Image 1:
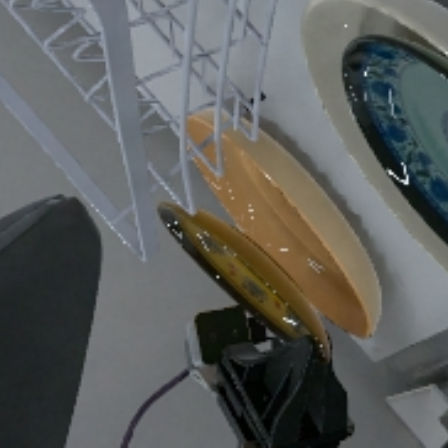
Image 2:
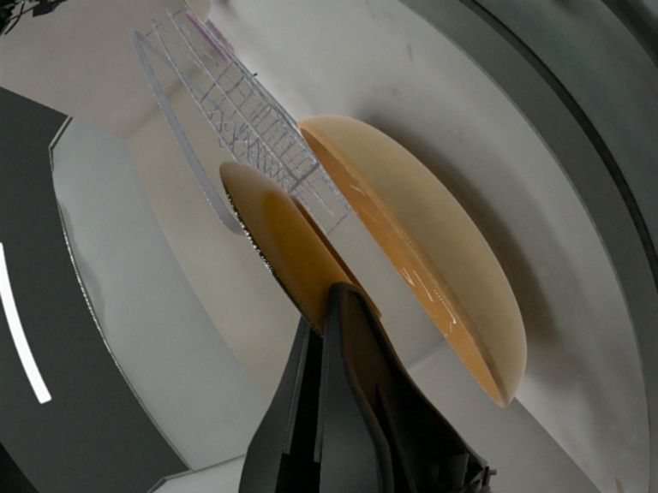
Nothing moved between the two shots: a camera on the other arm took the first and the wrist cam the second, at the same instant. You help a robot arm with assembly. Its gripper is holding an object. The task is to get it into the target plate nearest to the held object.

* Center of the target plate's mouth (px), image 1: [273, 229]
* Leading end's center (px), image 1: [262, 263]
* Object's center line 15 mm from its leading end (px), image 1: [246, 280]
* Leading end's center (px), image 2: [337, 254]
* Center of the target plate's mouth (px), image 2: [400, 265]
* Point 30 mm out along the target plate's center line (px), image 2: [359, 294]
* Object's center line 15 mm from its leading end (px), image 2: [315, 270]
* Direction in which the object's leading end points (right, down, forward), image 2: [0.81, -0.59, 0.00]
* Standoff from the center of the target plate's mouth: 25 mm
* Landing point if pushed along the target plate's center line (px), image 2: [374, 227]
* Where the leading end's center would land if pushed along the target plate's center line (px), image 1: [291, 238]

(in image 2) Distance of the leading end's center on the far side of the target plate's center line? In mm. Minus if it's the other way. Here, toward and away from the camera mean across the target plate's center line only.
-15

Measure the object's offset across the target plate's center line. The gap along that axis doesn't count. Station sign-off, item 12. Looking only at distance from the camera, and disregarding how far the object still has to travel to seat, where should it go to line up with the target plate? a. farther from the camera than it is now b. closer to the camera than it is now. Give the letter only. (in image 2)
a

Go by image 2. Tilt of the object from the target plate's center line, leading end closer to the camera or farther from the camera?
Farther

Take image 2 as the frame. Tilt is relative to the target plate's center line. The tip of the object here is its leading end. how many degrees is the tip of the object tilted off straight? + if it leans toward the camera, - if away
-7°

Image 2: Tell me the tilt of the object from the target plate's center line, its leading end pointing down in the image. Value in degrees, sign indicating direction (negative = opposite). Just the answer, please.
-1
